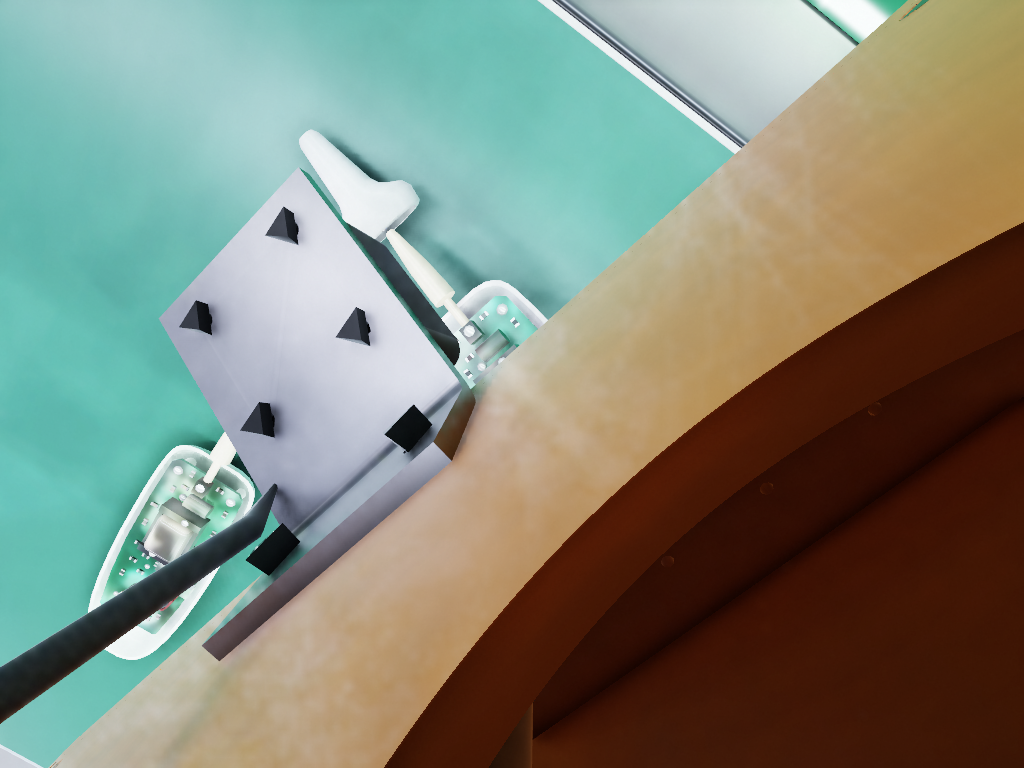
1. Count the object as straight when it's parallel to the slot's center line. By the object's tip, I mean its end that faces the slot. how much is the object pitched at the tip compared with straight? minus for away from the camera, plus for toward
-13°
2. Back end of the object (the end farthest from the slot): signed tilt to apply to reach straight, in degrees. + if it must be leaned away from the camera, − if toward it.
13°
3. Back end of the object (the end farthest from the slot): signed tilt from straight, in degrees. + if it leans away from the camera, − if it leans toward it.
-13°
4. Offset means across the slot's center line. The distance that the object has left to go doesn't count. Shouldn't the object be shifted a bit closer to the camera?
No
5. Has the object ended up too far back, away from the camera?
No
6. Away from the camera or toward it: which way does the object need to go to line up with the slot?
away
